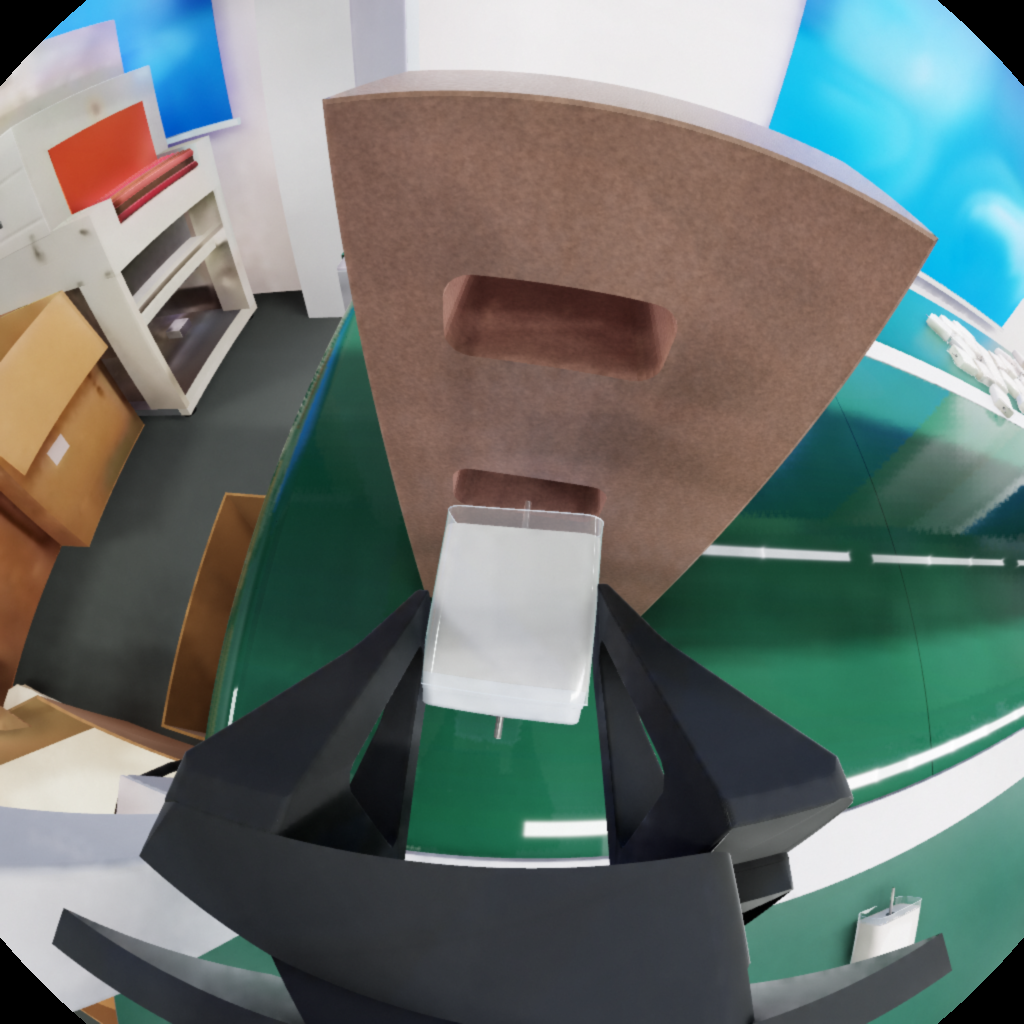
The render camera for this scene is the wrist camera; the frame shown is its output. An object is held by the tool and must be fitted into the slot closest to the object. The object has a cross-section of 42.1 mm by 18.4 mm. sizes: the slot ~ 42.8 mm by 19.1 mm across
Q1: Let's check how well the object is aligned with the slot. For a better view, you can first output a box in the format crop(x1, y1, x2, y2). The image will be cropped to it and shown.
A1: crop(440, 390, 910, 860)
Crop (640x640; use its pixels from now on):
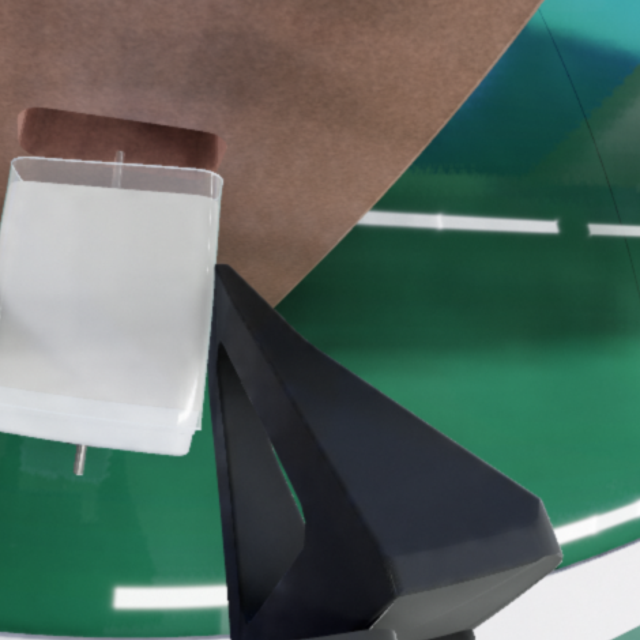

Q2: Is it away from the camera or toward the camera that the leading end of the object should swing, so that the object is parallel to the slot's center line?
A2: away

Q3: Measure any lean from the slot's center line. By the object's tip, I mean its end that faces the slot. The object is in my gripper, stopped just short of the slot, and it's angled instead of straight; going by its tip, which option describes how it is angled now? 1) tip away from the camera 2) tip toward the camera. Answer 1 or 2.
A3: 2

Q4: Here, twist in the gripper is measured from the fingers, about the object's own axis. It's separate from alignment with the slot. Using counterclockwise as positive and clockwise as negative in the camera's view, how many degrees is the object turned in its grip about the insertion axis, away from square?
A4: +7°

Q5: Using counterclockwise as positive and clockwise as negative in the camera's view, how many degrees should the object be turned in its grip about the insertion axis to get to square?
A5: -7°

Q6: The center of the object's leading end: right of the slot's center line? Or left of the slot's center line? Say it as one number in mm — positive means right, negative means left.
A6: 0.2

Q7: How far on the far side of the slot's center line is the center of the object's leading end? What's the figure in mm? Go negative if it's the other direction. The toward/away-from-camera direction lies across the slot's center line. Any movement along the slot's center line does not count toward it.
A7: 0.0

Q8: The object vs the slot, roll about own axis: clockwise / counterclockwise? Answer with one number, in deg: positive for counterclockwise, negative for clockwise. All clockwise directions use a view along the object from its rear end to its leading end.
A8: 10

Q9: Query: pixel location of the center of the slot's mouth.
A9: (120, 145)

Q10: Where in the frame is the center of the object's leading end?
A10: (120, 151)

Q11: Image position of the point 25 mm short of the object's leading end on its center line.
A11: (105, 271)

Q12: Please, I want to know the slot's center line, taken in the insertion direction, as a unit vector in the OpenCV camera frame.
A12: [0.13, -0.85, 0.51]

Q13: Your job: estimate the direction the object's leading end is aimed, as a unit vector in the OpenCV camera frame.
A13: [0.13, -0.92, 0.37]

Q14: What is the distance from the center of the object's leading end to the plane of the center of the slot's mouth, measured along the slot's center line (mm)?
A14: 1.5

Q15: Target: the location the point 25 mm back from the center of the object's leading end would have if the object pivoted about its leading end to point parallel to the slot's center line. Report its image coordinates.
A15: (105, 265)

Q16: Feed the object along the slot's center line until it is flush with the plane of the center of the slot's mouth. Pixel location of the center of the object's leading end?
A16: (121, 145)
